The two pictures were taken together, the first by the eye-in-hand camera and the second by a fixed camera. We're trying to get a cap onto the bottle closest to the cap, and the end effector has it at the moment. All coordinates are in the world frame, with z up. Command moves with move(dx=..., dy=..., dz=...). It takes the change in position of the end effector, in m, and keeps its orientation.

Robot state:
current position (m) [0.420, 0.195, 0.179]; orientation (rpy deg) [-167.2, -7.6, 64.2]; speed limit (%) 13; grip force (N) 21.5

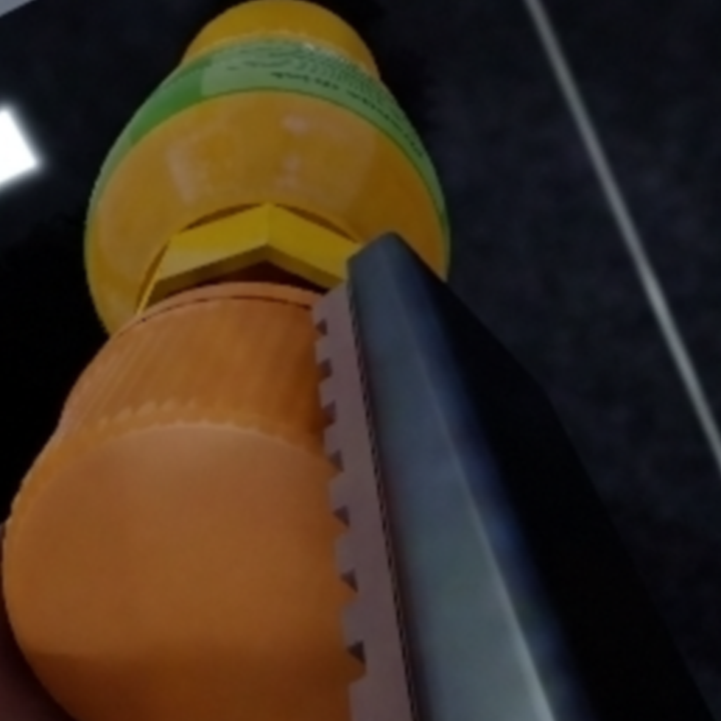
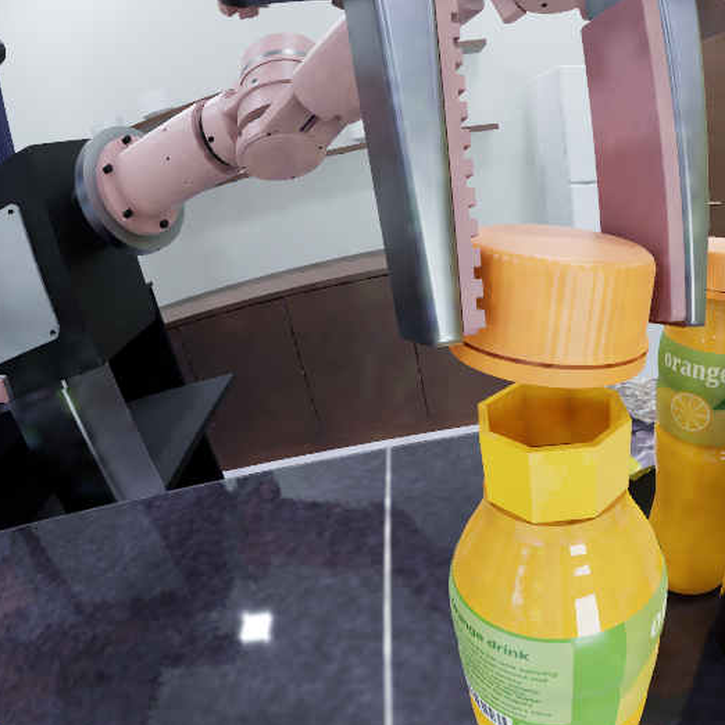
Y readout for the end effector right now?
0.195 m
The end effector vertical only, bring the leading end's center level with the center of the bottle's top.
move(dx=0.000, dy=0.000, dz=-0.011)
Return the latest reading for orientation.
[-167.2, -7.6, 64.2]
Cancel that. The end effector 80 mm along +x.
move(dx=0.080, dy=0.000, dz=0.000)
